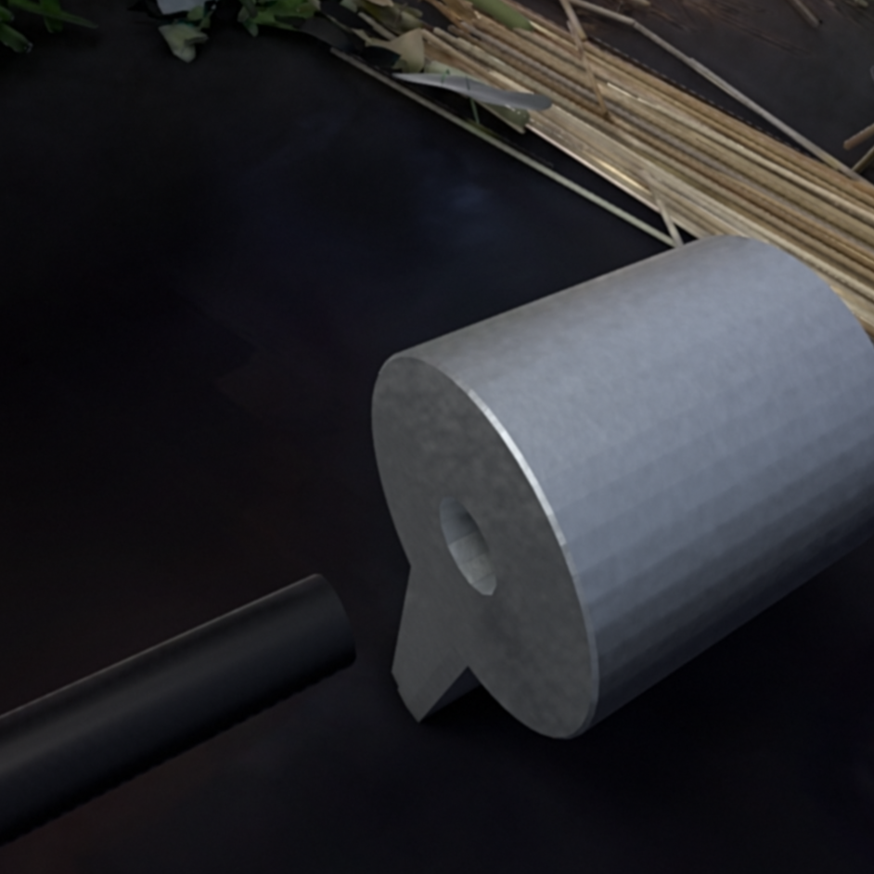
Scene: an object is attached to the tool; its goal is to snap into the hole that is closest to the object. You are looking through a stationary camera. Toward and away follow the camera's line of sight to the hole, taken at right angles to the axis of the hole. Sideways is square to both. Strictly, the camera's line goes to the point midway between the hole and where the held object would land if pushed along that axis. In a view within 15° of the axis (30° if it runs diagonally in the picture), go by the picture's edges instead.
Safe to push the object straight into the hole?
No. Swing the object's tail end 4 degrees to the far side, pivoting on its leading end. Then guide it straight in.
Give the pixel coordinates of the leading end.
(333, 619)
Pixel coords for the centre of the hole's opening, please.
(466, 545)
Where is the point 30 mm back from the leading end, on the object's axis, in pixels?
(84, 738)
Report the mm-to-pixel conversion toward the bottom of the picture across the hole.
7.3
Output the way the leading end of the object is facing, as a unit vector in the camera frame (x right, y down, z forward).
[0.80, -0.26, 0.54]
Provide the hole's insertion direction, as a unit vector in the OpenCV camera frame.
[0.81, -0.31, 0.50]
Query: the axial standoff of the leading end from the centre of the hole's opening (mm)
20.4 mm
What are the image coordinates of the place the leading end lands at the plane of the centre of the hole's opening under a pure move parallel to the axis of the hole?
(469, 549)
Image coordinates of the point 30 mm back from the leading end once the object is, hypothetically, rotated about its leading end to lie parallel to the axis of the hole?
(87, 746)
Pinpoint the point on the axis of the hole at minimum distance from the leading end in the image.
(331, 615)
